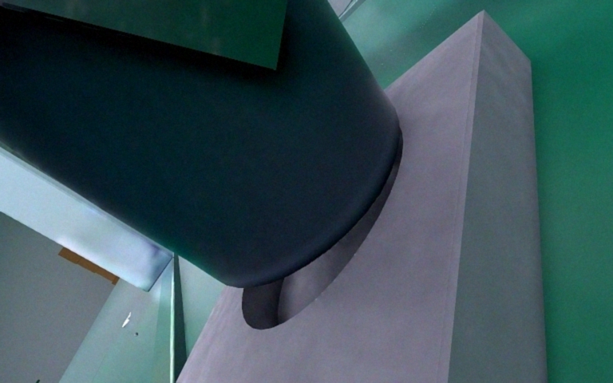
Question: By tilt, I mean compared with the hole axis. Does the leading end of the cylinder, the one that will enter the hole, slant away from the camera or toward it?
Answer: away
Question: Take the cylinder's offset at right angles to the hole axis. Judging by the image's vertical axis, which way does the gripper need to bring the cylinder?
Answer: Down
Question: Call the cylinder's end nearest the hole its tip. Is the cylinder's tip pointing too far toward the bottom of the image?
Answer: Yes
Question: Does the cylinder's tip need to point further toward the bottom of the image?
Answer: No
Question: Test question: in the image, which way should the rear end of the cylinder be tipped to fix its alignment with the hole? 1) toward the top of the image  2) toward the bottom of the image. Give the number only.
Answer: 2
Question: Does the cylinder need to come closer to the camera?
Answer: Yes.
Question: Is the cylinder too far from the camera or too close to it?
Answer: Too far from the camera, by 2 mm.
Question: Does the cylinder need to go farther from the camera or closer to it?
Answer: Closer to the camera, by 2 mm.
